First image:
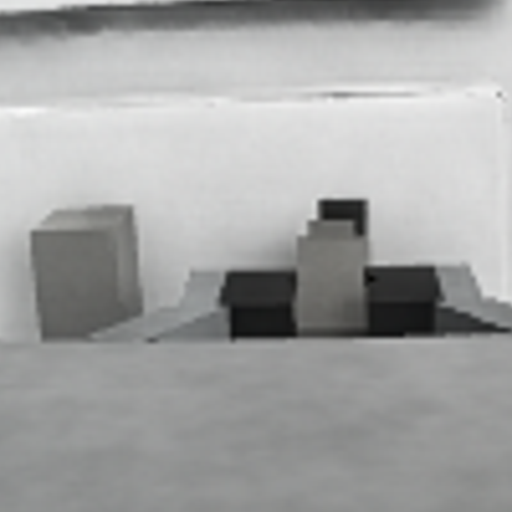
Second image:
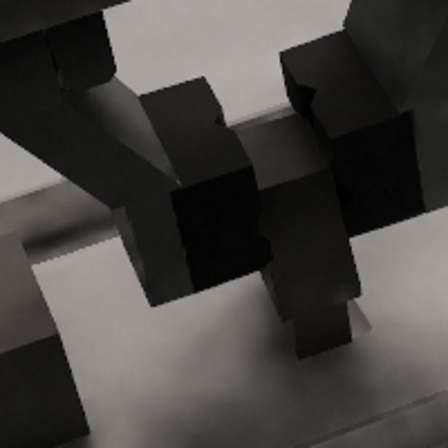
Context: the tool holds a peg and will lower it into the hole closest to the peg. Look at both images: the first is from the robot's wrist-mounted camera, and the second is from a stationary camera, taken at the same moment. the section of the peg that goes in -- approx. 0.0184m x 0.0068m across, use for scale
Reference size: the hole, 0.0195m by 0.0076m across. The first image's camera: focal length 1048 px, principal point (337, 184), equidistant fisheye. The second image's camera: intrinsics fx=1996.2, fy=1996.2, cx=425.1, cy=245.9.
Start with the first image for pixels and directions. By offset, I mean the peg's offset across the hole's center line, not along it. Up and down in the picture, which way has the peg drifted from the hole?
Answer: Down

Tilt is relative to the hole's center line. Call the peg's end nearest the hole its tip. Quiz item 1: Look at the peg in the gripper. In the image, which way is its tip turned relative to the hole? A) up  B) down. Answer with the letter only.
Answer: A

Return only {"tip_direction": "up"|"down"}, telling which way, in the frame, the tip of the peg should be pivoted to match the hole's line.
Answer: {"tip_direction": "down"}

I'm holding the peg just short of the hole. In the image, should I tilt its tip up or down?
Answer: Down

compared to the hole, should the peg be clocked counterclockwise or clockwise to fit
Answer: counterclockwise

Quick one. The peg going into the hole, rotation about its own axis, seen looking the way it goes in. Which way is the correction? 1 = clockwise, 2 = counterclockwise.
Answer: 2

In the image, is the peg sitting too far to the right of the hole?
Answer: No
